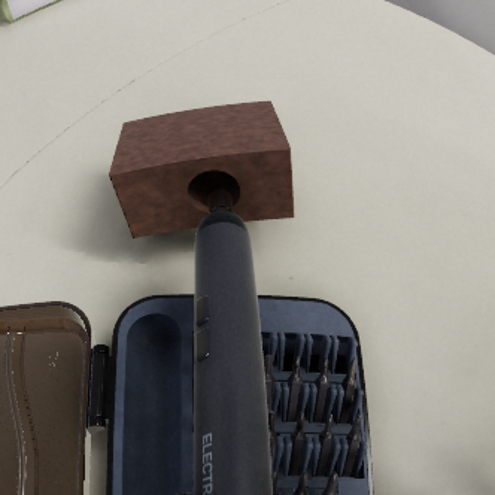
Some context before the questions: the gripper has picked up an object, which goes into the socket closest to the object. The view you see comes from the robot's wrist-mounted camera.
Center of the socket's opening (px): [213, 192]
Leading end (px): [220, 197]
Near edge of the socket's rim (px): [211, 170]
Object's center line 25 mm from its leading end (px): [222, 244]
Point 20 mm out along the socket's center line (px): [216, 224]
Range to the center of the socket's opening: 16.4 cm
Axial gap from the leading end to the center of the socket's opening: 0.48 cm
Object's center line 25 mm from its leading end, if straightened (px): [224, 240]
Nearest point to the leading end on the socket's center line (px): [214, 199]
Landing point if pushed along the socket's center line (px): [219, 190]

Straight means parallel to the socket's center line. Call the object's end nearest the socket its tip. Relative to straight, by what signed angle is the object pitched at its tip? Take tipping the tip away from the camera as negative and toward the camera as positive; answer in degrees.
+2.9°

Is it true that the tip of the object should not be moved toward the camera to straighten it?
Yes

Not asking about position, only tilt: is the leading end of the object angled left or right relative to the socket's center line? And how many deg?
Right, 0.8 deg

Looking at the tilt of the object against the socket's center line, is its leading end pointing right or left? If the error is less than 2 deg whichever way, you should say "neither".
neither
